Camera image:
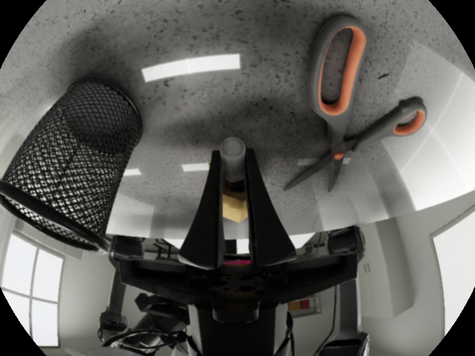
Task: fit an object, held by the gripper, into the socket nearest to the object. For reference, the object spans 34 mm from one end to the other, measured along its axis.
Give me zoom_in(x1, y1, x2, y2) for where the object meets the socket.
zoom_in(190, 110, 290, 210)
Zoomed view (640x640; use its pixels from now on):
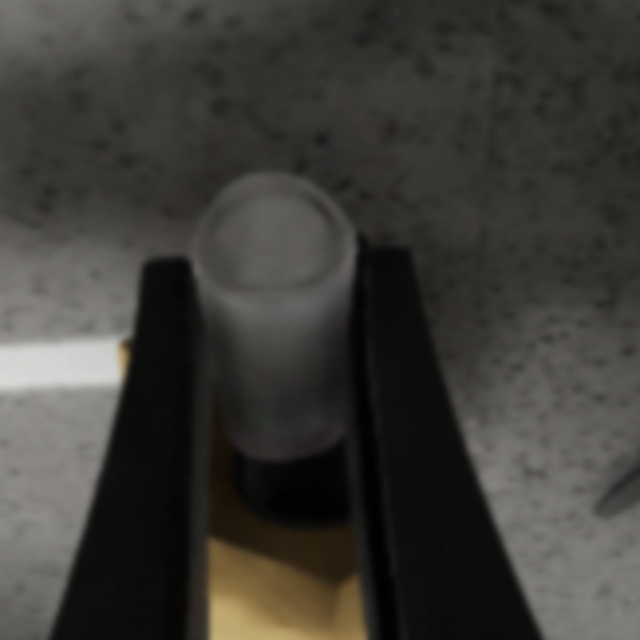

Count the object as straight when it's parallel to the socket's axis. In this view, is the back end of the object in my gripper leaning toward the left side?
Yes

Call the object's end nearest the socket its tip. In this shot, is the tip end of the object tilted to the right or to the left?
It's tilted to the right.

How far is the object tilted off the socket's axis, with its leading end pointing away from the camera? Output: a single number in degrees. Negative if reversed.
7.5

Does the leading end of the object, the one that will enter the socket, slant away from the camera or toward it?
away

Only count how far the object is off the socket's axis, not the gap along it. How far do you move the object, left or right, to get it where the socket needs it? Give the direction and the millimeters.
4.3 mm right

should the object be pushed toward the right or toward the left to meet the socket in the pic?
toward the right

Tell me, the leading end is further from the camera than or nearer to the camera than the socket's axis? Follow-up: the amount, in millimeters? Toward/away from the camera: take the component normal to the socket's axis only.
2.1 mm further

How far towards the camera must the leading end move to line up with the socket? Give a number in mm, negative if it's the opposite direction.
2.1

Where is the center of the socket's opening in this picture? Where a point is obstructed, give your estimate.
(315, 462)

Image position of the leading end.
(285, 408)

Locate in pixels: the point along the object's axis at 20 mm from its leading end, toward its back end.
(277, 313)

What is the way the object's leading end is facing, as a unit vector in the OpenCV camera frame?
[0.02, 0.47, 0.88]

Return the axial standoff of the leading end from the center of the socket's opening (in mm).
7.9

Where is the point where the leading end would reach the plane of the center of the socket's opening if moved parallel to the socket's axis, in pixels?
(282, 445)

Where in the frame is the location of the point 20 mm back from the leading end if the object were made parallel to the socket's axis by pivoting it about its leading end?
(293, 295)

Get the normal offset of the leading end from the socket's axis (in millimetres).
4.8
